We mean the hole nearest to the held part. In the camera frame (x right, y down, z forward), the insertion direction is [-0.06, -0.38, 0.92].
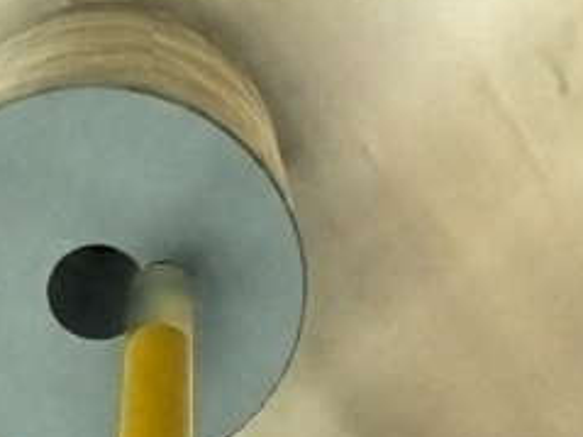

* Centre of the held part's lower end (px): [162, 281]
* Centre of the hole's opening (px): [97, 292]
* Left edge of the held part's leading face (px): [135, 279]
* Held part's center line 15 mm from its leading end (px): [159, 352]
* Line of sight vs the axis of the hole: 19°
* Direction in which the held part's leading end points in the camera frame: [-0.03, -0.56, 0.83]
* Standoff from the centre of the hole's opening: 3.3 mm
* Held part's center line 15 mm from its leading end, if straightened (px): [162, 326]
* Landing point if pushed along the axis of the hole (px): [162, 272]
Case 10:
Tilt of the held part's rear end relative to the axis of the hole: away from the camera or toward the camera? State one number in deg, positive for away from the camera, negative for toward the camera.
12
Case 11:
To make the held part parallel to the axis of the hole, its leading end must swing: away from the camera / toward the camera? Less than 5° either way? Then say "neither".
Away
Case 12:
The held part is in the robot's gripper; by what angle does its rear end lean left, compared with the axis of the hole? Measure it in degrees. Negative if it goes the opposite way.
1
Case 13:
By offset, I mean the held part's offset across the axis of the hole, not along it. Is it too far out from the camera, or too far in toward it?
Too far in toward the camera, 2.9 mm.
